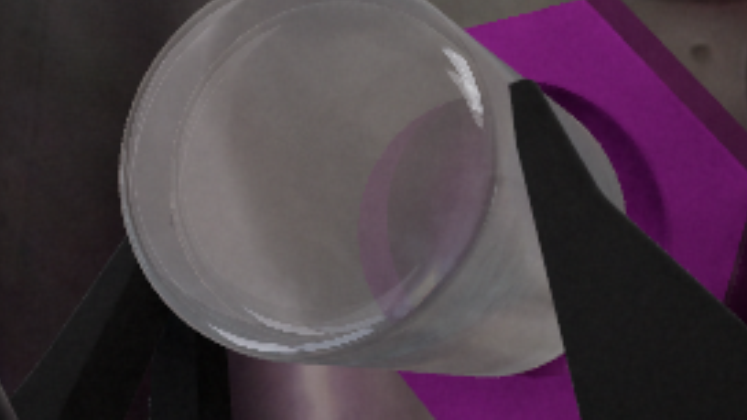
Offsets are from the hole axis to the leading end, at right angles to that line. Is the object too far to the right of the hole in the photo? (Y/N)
N

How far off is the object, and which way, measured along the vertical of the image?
1.8 mm toward the top

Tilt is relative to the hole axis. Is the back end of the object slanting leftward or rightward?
It slants rightward.

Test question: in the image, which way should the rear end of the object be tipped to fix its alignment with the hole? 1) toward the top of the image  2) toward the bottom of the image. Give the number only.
2

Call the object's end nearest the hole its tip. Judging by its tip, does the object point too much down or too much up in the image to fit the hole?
down
